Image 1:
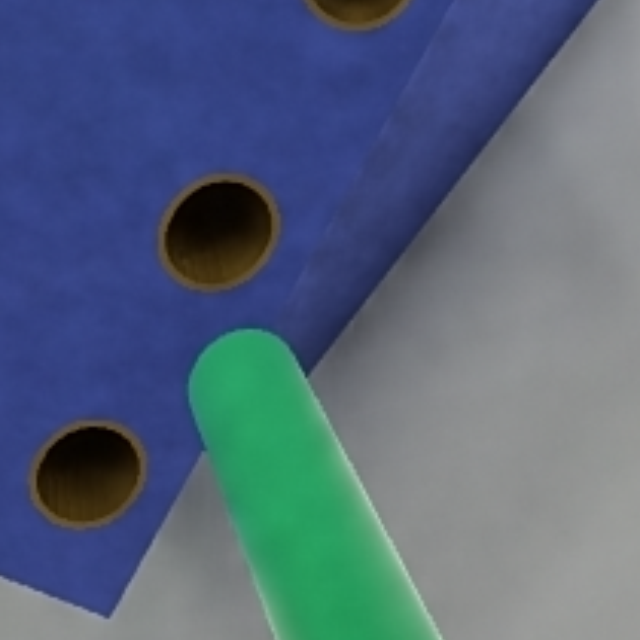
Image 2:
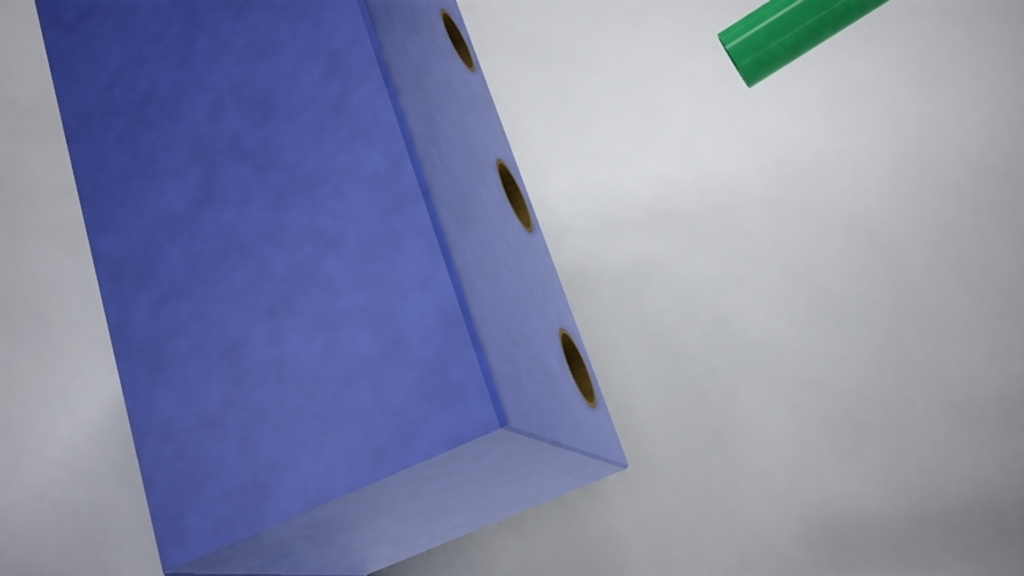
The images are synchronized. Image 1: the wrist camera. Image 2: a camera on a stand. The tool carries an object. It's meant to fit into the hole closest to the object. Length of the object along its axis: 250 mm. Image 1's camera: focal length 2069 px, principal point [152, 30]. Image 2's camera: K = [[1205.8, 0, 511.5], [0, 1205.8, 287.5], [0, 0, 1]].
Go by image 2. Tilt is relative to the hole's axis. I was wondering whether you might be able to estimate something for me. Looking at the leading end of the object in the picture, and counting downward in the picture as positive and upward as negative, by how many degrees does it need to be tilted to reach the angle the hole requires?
-6°

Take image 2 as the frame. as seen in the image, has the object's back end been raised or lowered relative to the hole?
it's been raised.

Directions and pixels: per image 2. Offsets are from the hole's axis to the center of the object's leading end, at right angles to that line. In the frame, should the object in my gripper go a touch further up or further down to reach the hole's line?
down

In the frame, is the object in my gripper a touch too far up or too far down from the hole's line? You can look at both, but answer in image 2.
up

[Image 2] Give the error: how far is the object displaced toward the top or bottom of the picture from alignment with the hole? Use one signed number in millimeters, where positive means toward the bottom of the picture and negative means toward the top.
-3.5 mm

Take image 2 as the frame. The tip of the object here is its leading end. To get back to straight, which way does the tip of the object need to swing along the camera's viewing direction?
Away from the camera

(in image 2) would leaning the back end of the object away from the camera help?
no

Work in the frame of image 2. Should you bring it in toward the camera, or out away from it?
Out away from it

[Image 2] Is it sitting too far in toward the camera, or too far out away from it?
Too far in toward the camera
